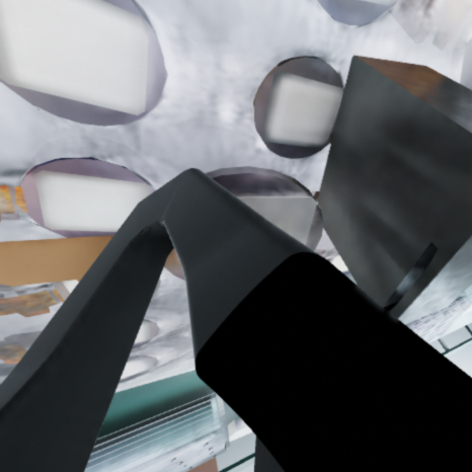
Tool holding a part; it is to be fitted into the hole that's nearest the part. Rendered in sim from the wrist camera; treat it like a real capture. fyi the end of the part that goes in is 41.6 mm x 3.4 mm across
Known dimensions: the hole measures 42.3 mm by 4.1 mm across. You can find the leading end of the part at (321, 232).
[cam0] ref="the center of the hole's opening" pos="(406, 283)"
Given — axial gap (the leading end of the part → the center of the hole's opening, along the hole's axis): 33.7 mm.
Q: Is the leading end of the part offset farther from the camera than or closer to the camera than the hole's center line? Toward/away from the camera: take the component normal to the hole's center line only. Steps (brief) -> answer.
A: Leading end at (321, 232), hole at (406, 283)
Gap along the axis ≈ 33.7 mm
Pushed straight in, it lands at (408, 215)
Its miss has a component of 21.3 px closer to the camera
Scale that way ≈ 1.95 px/mm
Offset = 21.3 / 1.95 = 10.9 mm
=> Closer
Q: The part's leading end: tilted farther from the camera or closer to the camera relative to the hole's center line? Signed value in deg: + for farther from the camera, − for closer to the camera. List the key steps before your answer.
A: If it were straight, the part would be seen about 65° from end-on
It's seen about 68° from end-on
Its tail end leans 68 - 65 = 3° farther from the camera, so its leading end points closer to the camera
=> -3
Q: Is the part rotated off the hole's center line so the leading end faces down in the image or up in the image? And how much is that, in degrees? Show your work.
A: Leading end at (321, 232)
50 mm back along its center line: (107, 257)
If it were straight, that would be at (105, 272)
The difference has a component of 16.5 px up in the image
At about 4.65 px/mm, that's 16.5 / 4.65 = 3.5 mm
Its tail end leans asin(3.5 / 50) = 4° that way, so its leading end points down in the image
=> 4° down
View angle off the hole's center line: 50°
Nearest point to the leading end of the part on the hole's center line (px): (326, 310)
